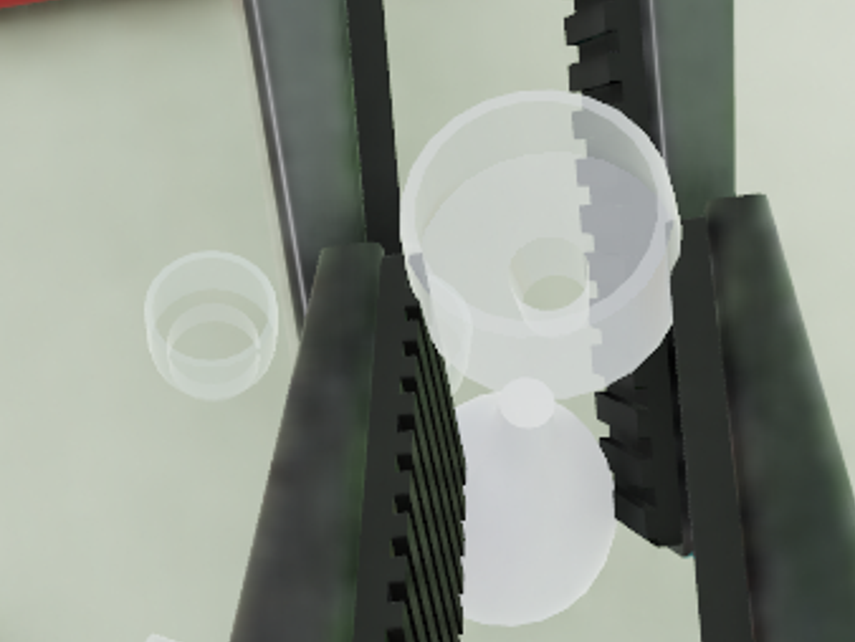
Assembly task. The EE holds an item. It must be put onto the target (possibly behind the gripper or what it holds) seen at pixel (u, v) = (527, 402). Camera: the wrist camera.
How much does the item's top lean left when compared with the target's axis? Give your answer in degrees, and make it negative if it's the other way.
9
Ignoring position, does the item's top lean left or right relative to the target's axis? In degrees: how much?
Left, 9 deg
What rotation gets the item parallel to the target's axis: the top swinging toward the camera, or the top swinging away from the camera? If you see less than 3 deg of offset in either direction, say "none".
Away
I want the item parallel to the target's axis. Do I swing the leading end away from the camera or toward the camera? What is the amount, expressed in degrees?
Toward, 6 deg
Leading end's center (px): [555, 306]
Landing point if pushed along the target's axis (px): [535, 404]
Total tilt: 11 deg
